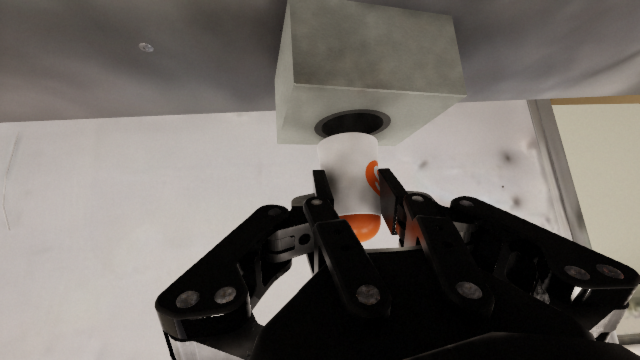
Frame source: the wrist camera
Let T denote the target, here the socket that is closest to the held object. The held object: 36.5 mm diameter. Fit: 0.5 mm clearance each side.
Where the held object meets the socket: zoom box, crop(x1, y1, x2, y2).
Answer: crop(250, 40, 460, 250)
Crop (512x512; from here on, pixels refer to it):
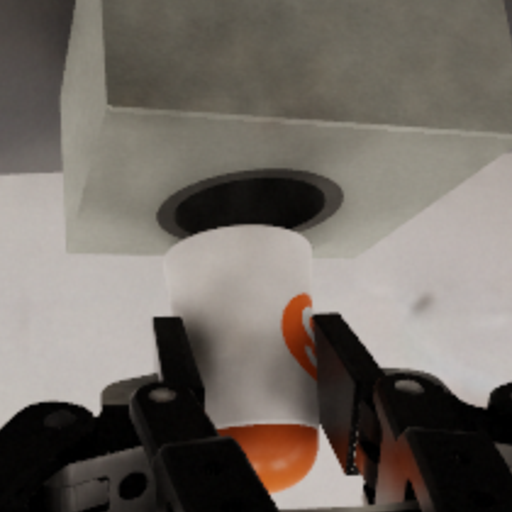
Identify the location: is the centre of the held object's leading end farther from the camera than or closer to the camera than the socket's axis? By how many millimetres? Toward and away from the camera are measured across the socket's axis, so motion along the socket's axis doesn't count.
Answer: 2 mm farther
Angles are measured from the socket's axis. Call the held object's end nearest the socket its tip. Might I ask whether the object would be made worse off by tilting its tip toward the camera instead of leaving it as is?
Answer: No
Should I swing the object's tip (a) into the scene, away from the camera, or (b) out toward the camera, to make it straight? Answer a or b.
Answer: b
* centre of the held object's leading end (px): (236, 259)
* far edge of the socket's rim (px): (250, 238)
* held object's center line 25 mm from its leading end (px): (245, 355)
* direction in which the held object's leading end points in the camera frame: [-0.05, -0.95, 0.31]
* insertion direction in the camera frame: [-0.07, -0.97, 0.22]
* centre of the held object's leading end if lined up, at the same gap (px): (253, 255)
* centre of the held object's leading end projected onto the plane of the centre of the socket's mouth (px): (232, 215)
